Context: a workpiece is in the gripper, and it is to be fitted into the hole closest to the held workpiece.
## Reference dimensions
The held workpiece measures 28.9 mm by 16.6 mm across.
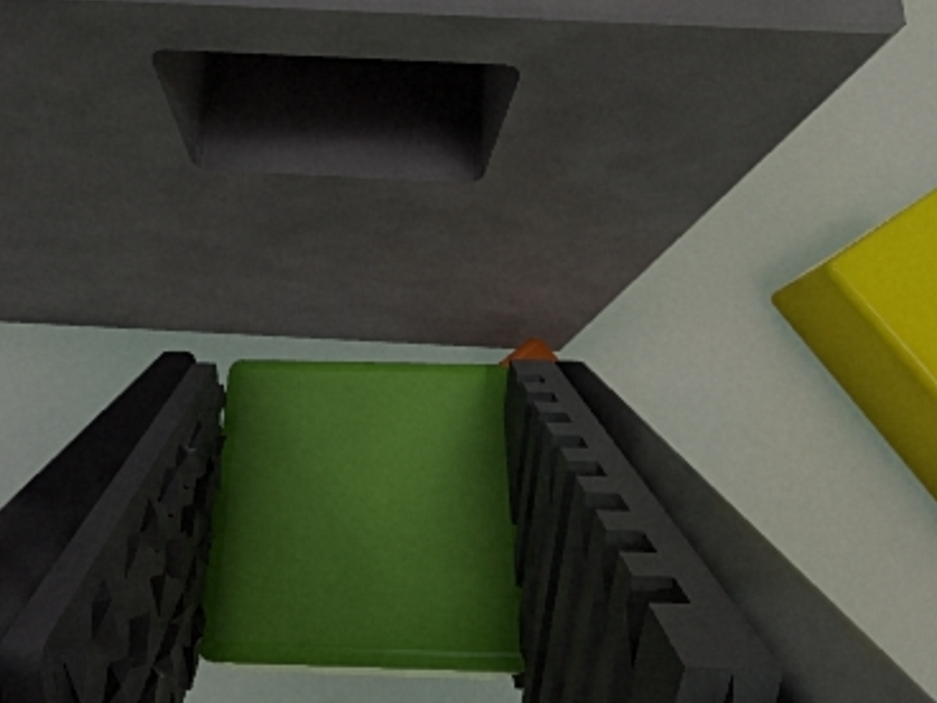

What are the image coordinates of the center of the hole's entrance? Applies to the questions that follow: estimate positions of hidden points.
(335, 124)

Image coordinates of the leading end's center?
(369, 392)

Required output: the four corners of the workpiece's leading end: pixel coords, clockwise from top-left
(227, 354), (515, 359), (486, 423), (250, 418)

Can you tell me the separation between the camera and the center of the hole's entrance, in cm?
6.6 cm

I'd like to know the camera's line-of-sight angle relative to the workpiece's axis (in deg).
65

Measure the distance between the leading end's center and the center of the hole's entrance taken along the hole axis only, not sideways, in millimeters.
20

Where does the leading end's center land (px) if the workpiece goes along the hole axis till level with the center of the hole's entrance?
(377, 226)

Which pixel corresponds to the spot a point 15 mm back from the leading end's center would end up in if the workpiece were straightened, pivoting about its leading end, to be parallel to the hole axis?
(362, 529)

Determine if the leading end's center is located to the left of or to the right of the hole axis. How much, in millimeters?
5 mm right

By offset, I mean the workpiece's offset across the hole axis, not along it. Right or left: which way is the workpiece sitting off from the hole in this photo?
right

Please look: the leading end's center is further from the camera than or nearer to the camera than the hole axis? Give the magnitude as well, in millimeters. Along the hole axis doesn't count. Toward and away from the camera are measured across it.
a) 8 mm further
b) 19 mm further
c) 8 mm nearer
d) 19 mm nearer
b

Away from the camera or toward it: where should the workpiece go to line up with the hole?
Toward it

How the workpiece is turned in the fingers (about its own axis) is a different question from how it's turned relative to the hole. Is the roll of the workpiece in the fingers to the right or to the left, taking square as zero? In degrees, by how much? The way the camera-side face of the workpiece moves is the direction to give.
0°

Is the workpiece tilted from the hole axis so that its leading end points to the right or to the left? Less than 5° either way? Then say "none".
none

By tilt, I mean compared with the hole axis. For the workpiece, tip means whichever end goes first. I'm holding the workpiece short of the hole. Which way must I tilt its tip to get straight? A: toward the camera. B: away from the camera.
A

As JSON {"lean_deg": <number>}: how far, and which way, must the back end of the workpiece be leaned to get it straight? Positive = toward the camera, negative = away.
{"lean_deg": -12}

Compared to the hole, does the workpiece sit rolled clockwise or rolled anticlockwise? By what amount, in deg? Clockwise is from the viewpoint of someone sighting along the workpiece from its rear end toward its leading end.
1° anticlockwise

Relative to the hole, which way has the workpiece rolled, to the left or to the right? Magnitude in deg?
1° left
